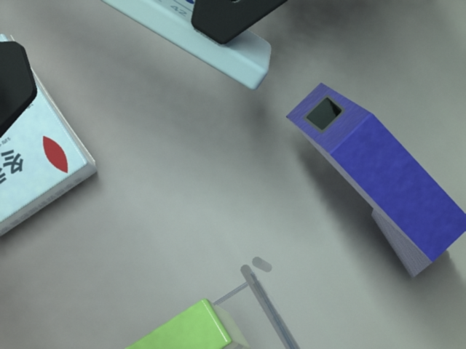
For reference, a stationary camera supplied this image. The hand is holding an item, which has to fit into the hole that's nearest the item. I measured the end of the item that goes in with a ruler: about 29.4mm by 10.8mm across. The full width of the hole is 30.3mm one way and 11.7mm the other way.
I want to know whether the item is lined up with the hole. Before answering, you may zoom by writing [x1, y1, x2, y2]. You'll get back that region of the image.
[130, 0, 390, 260]
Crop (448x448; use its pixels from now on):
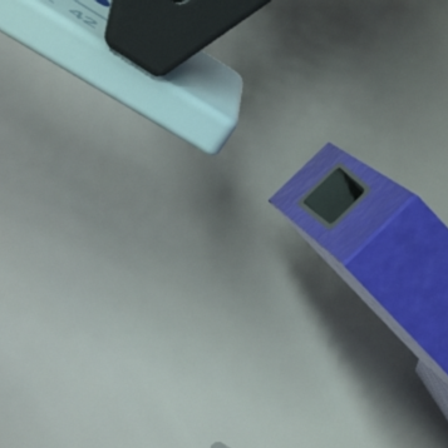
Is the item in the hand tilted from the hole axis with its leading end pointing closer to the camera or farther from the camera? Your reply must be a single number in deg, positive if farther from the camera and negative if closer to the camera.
+1
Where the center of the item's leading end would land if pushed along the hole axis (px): (319, 209)
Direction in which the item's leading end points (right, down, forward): [0.84, 0.49, 0.23]
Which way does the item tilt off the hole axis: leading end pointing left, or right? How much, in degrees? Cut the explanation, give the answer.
Right, 15°
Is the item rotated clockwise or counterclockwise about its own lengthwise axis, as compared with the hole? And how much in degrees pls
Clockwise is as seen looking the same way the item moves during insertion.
Clockwise, 19°
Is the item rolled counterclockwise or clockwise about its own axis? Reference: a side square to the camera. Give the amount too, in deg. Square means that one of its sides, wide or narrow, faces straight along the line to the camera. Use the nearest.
Clockwise, 19°
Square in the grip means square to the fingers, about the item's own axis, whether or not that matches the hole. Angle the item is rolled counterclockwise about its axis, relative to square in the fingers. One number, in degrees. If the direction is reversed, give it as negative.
-19
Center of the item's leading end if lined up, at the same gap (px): (248, 103)
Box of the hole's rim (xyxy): [304, 168, 364, 222]
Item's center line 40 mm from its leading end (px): (77, 23)
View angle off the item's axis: 78°
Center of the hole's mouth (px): (334, 194)
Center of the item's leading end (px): (233, 118)
